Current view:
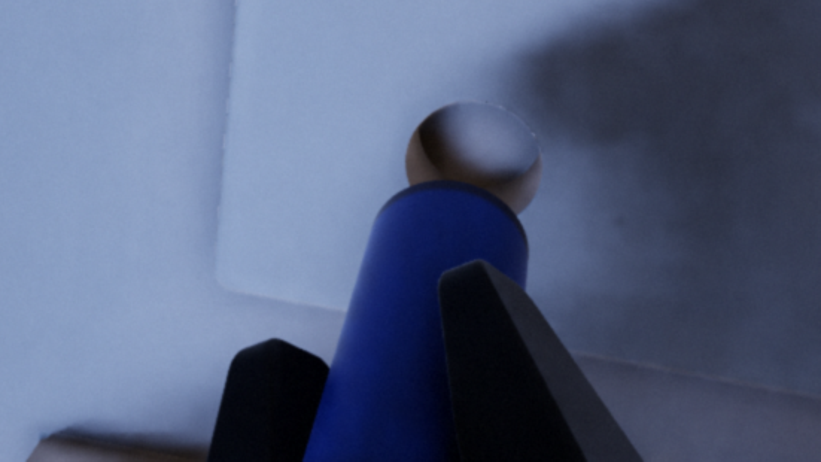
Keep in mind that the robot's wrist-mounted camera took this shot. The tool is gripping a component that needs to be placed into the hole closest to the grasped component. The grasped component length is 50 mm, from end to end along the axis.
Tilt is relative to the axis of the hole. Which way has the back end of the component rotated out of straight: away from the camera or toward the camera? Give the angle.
Away from the camera, 8°
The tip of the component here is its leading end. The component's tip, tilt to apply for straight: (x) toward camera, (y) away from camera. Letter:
y
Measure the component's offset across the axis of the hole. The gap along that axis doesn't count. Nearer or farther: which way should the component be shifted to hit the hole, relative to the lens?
Farther
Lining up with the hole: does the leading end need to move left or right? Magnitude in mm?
Right, 0.8 mm
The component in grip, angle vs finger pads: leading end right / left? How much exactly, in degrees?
0 deg
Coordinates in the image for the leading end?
(448, 246)
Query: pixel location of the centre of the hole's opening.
(473, 166)
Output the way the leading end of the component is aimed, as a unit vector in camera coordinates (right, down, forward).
[0.18, -0.47, 0.87]
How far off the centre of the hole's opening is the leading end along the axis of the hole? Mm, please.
29.6 mm
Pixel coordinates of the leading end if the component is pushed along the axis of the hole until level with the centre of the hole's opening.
(470, 146)
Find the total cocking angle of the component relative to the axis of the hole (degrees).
8 deg
